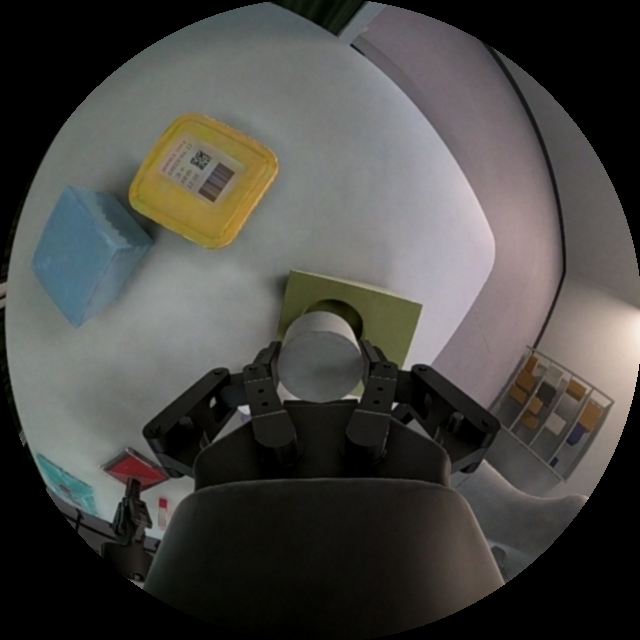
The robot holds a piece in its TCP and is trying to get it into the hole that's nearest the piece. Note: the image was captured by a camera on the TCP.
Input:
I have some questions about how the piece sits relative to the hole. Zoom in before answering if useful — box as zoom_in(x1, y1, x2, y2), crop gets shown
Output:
zoom_in(250, 250, 410, 410)
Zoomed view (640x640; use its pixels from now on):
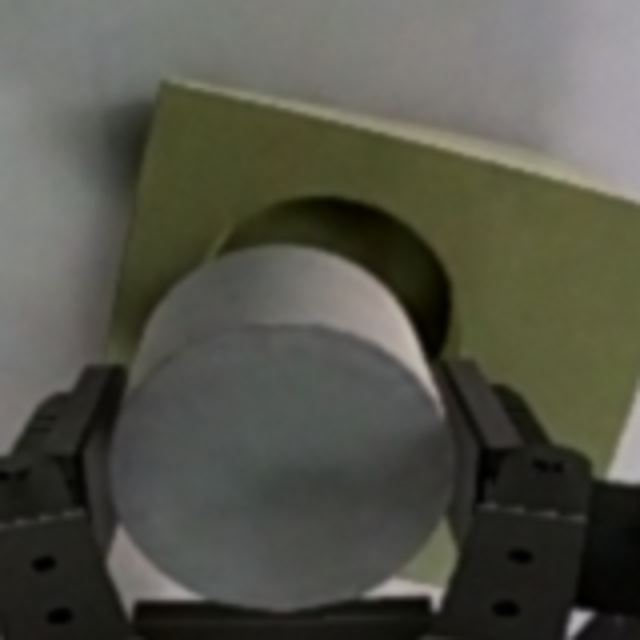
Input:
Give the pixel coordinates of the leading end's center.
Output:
[278, 378]
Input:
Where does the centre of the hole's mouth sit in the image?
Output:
[321, 335]
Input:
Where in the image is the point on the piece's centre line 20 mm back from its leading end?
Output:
[280, 430]
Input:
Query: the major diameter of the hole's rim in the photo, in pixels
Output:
278 px
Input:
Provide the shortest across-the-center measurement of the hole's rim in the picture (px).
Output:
267 px
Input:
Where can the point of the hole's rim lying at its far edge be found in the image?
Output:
[286, 459]
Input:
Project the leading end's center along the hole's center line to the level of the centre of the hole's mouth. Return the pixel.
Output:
[281, 368]
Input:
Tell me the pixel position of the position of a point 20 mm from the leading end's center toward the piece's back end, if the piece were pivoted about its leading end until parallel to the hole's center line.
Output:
[266, 414]
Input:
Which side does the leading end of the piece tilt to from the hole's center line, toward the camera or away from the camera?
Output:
toward
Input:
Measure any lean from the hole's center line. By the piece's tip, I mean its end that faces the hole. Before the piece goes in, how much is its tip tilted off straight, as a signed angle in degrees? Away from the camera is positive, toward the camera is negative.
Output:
-6°
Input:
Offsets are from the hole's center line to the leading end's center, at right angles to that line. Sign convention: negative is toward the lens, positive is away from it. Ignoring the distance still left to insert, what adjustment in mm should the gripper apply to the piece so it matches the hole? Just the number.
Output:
-9
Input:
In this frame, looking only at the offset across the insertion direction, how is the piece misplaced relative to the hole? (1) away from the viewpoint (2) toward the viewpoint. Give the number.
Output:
1
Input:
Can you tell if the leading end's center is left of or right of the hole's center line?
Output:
left
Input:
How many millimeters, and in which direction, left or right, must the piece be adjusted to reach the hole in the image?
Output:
6 mm, right
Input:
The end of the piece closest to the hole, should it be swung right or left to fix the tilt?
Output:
It should be swung right.
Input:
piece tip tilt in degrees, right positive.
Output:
-8
